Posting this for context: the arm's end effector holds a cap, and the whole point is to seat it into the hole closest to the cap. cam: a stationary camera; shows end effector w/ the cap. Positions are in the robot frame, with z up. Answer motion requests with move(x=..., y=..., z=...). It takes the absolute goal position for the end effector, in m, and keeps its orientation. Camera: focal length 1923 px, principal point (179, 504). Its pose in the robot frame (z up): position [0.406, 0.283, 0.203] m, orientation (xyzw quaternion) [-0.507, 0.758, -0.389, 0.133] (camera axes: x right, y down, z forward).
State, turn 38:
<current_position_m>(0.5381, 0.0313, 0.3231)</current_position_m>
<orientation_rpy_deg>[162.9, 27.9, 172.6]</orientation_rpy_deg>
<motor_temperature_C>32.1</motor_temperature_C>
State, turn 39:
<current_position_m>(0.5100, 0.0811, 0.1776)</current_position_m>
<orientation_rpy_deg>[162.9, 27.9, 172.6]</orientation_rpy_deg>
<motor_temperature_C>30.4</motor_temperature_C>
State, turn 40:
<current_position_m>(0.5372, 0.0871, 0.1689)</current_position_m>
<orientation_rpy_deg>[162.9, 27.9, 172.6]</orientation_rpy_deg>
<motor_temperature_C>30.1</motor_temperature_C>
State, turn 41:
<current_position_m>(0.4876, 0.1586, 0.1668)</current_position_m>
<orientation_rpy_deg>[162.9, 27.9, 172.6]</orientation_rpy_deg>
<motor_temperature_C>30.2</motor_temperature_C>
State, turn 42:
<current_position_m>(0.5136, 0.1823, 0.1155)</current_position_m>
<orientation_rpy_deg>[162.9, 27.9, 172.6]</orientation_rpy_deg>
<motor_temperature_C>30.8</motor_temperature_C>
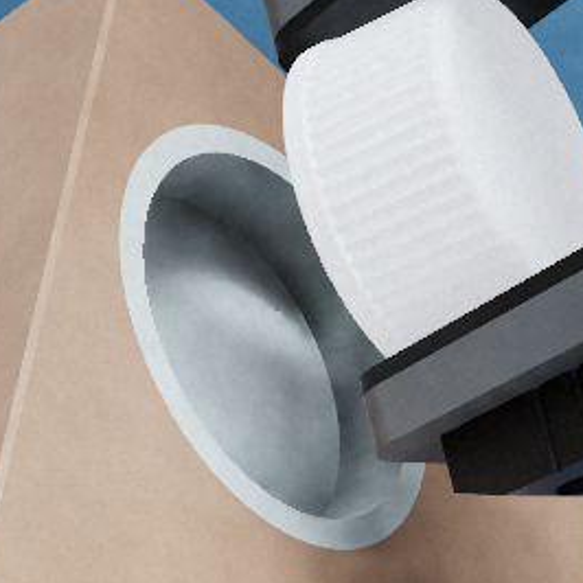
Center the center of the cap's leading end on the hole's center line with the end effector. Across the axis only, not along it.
move(x=0.5106, y=0.1796, z=0.1124)
